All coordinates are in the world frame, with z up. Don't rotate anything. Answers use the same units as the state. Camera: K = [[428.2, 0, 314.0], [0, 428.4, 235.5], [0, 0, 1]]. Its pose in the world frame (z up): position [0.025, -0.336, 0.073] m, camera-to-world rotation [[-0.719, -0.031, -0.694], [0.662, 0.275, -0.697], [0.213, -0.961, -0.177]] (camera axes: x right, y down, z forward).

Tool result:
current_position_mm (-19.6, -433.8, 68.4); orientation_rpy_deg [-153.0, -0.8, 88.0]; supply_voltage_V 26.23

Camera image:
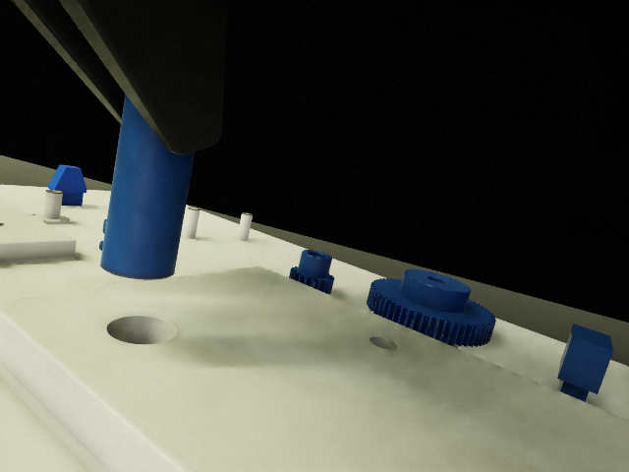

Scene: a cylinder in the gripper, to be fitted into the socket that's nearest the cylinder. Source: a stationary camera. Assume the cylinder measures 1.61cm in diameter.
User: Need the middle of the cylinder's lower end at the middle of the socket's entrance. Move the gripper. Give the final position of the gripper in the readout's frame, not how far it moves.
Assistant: (-25.9, -440.6, 49.7)
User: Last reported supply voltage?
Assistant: 26.23 V
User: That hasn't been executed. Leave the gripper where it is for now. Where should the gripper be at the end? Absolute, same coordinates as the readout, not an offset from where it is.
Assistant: (-19.6, -433.8, 68.4)
